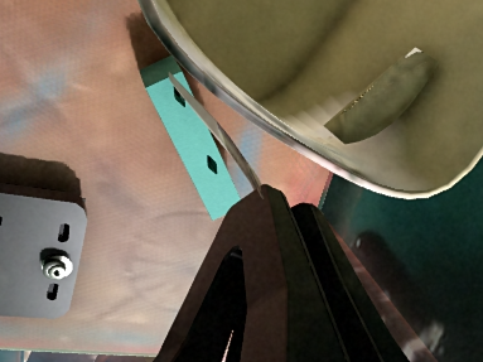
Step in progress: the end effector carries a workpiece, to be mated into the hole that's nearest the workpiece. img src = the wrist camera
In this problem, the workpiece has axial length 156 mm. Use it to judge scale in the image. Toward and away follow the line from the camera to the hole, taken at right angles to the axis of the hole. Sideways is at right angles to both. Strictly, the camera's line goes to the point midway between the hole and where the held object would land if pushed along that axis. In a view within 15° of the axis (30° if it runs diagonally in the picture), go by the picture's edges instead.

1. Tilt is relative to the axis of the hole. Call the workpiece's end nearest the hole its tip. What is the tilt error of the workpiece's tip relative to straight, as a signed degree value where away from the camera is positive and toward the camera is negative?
+4°

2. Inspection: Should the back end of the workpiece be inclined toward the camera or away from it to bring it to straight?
The back end should be inclined 4° away from the camera.

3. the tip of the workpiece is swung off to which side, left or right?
left

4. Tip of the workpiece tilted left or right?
Left

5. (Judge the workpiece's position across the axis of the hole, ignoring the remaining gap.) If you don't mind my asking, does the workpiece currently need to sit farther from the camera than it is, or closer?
farther

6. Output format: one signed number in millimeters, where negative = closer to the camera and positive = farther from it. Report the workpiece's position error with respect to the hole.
-9.7

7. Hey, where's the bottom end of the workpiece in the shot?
(171, 78)

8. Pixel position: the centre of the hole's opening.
(179, 96)

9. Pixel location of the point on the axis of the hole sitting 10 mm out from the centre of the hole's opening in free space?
(182, 102)

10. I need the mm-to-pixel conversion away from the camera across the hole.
2.2

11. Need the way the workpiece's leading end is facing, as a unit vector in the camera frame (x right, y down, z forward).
[-0.28, -0.37, 0.89]

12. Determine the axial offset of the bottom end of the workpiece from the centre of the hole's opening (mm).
4.1 mm

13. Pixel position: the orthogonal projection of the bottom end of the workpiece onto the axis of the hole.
(180, 98)

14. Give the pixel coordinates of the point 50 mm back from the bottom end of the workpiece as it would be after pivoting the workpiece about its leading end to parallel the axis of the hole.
(191, 115)

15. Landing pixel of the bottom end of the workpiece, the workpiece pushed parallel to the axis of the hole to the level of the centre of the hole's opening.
(170, 76)

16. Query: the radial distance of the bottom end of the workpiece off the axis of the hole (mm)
9.7 mm
